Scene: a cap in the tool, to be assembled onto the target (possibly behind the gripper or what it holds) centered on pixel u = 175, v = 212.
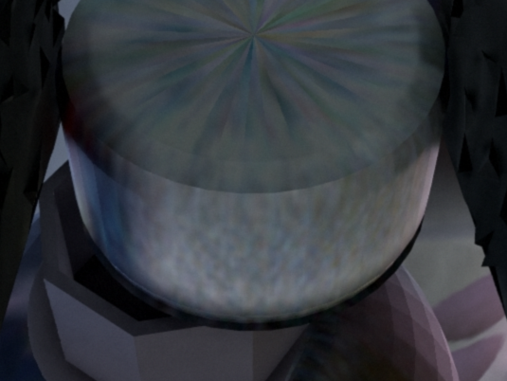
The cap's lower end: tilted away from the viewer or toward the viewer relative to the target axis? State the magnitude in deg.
0°
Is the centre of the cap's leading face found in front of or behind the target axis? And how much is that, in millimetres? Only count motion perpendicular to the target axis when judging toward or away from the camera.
1.3 mm behind
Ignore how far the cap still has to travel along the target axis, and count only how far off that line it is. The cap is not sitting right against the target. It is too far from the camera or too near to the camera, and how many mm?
Too far from the camera, by 1.3 mm.
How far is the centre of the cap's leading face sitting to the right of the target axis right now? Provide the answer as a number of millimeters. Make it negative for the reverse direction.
7.3
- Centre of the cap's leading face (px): (252,178)
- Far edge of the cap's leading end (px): (242,55)
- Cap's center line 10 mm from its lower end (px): (251,105)
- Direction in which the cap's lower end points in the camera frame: [0.00, 0.65, 0.76]
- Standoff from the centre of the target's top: 2.8 mm
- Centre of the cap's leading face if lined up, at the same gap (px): (173,194)
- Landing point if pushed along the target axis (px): (252,197)
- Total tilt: 0°
